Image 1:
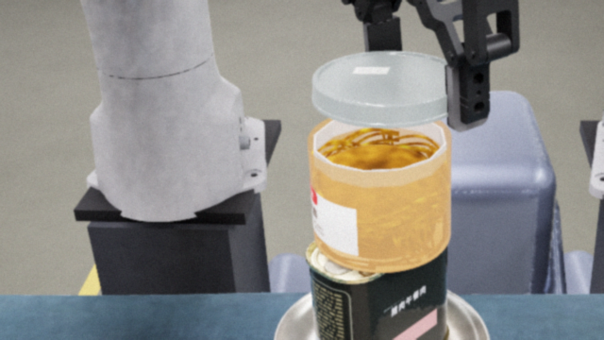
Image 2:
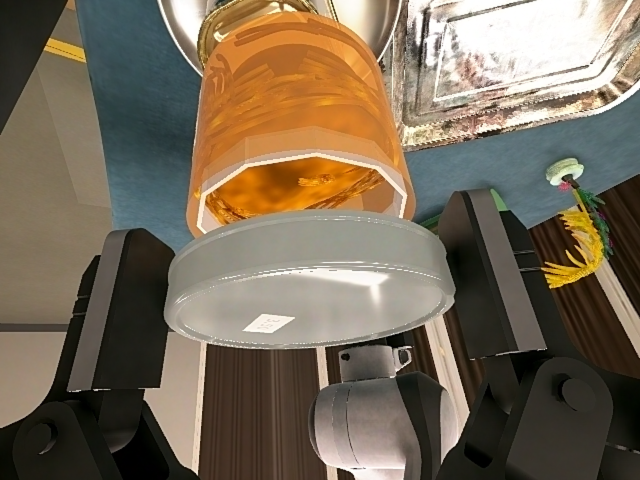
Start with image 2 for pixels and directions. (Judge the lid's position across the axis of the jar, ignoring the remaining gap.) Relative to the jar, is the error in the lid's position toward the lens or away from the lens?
Toward the lens
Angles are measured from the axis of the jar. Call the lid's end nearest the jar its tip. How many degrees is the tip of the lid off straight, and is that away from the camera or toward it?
2°, away from the camera
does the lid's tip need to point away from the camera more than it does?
no
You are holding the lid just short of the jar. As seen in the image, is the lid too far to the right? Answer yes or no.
Yes
